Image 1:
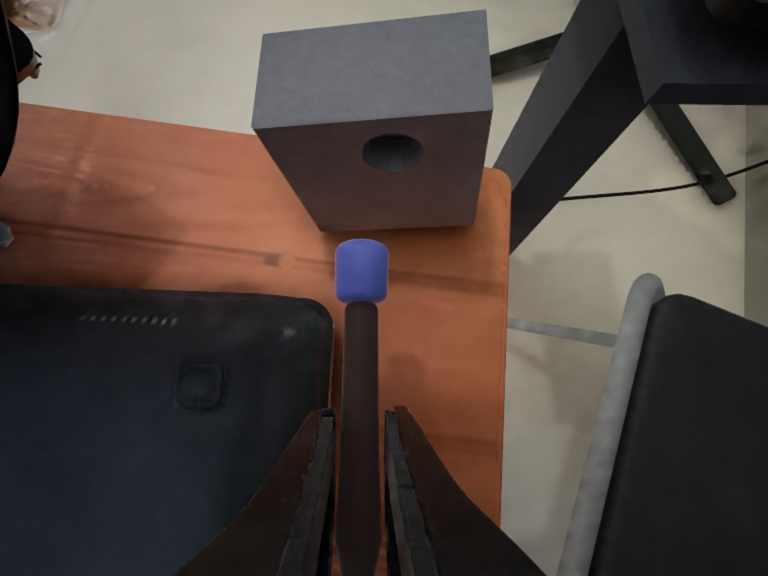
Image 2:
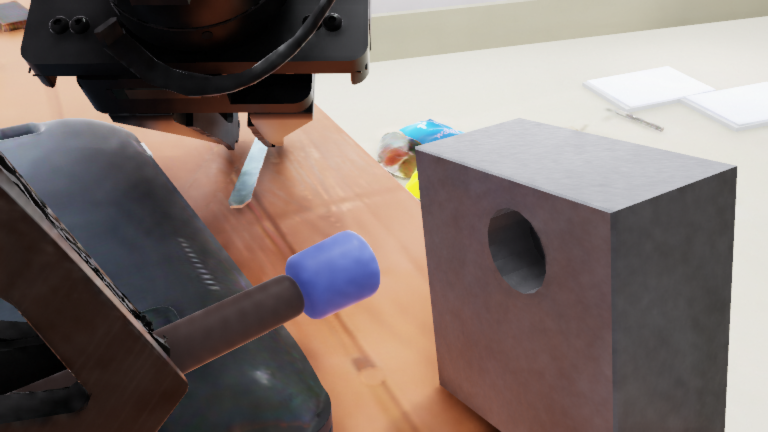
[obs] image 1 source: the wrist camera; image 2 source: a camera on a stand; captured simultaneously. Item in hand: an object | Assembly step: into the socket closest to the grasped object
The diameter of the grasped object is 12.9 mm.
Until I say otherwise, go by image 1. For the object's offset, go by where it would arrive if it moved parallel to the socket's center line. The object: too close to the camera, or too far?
Too close
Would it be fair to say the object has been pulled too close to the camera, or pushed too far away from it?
pulled
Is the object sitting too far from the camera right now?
No
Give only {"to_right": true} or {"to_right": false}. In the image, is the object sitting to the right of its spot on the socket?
{"to_right": false}
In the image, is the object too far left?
Yes
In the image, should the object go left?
No
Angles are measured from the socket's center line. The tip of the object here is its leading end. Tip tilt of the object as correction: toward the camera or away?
As correction, the tip should be tilted 7° away from the camera.
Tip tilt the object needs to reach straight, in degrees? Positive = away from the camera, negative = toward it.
+7°
